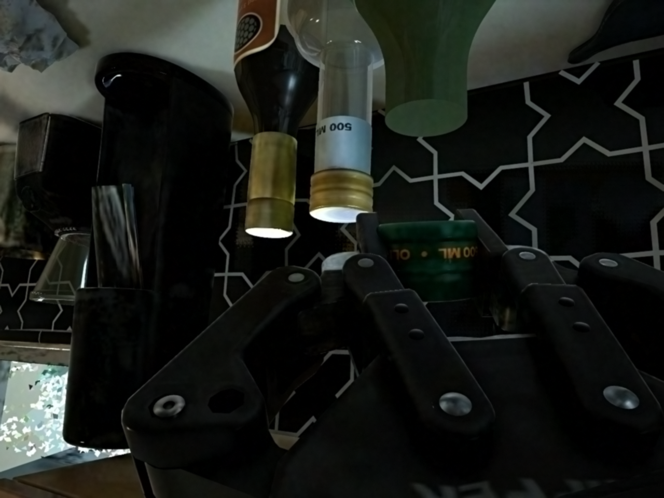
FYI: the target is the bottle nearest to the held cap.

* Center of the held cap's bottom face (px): (425, 222)
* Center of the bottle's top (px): (425, 119)
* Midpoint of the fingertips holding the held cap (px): (413, 235)
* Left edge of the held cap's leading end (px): (376, 224)
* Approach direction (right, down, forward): [0.04, -0.98, 0.19]
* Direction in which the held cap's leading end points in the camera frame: [-0.04, -1.00, -0.02]
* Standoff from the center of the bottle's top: 31.2 mm
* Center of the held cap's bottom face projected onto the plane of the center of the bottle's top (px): (425, 130)
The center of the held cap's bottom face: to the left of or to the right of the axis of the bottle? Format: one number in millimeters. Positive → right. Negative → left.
0.1
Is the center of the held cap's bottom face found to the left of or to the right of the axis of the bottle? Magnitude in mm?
0.1 mm right
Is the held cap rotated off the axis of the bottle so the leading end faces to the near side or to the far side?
Near side
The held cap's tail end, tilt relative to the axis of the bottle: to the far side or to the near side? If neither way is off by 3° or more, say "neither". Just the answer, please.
Far side
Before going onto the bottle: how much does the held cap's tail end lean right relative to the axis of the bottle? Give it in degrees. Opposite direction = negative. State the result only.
2
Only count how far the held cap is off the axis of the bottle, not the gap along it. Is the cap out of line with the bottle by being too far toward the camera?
No
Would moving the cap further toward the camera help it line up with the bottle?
Yes
